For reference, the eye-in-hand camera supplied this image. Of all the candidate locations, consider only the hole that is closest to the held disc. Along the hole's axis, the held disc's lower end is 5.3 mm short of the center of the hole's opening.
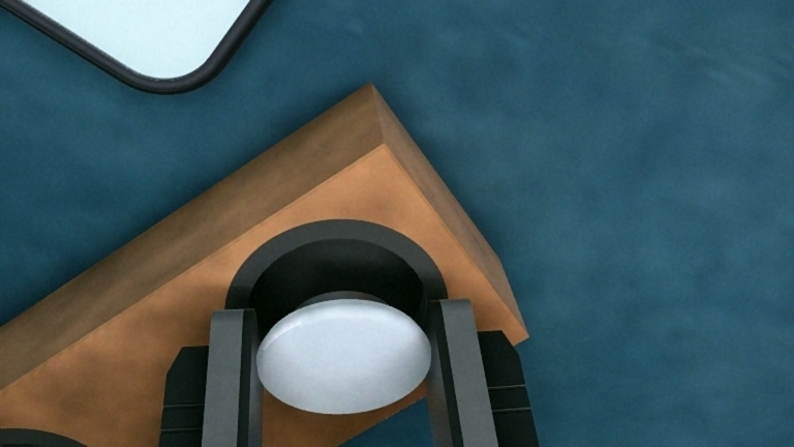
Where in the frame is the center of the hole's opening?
(338, 315)
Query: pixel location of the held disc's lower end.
(342, 326)
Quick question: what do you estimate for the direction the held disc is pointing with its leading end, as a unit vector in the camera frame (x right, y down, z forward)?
[-0.09, -0.72, 0.69]
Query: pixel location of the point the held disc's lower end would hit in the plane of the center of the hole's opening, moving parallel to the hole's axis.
(340, 308)
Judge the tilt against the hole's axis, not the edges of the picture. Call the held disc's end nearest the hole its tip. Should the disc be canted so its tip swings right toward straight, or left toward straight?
Left
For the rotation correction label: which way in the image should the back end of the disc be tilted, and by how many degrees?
Right, 2°
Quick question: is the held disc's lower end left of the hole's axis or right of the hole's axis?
right
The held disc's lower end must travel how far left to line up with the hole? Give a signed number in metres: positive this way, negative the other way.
0.0006
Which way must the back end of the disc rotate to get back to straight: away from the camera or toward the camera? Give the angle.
Toward the camera, 15°
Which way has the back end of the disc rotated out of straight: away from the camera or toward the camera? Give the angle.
Away from the camera, 15°
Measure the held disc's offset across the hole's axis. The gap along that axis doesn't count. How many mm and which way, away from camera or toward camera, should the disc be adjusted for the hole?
1.6 mm away from the camera.
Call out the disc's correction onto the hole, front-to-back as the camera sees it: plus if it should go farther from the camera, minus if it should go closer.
+1.6 mm
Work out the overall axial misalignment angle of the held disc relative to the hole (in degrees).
16 degrees
